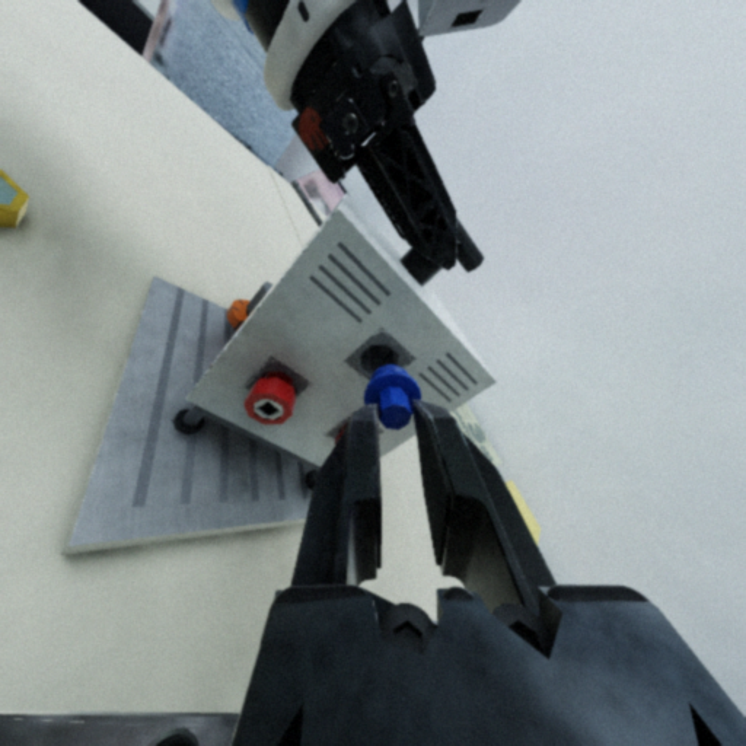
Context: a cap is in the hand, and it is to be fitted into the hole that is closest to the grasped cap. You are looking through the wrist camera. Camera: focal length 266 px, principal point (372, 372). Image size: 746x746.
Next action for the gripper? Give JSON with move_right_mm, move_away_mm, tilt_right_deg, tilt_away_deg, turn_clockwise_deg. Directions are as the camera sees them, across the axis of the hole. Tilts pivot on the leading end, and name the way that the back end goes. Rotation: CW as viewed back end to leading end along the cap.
{"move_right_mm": -3.9, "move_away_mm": 2.7, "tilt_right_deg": 1, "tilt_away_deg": 10, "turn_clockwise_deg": 0}
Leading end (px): (389, 380)
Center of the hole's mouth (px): (378, 361)
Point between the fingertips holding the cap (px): (392, 407)
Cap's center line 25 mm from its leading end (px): (394, 412)
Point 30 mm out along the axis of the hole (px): (383, 399)
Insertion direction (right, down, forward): [-0.06, -0.59, 0.81]
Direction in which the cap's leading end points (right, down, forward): [-0.02, -0.45, 0.89]
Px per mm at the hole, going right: 1.9
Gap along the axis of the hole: 21 mm
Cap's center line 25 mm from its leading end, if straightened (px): (396, 421)
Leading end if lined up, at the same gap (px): (381, 386)
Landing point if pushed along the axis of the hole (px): (385, 355)
